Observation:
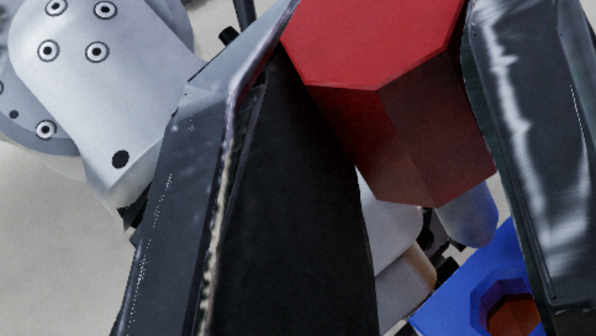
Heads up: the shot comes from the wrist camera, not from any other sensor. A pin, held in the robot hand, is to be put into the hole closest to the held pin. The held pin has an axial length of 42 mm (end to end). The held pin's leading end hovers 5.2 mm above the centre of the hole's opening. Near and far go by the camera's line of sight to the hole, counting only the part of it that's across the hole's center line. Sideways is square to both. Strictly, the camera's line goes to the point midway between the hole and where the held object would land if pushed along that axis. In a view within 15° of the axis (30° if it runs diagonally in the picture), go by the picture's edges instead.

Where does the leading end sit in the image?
[478, 234]
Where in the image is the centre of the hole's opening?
[509, 305]
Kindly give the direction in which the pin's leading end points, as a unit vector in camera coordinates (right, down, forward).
[0.26, 0.63, 0.73]
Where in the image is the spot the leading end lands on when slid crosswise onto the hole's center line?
[500, 287]
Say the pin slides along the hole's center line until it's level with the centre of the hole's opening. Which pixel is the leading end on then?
[487, 253]
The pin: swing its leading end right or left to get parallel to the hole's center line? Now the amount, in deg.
Left, 1 degree
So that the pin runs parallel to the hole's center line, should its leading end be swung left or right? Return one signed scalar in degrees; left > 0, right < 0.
1
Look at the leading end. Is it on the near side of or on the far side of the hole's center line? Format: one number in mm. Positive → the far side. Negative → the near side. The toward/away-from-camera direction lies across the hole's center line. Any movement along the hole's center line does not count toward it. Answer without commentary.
8.0
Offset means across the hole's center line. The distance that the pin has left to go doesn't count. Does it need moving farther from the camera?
No.
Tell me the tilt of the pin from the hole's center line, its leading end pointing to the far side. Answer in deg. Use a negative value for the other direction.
-1
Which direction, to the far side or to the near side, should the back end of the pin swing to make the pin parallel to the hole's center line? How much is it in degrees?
Near side, 1 degree
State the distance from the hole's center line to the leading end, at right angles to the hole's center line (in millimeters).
8.0 mm
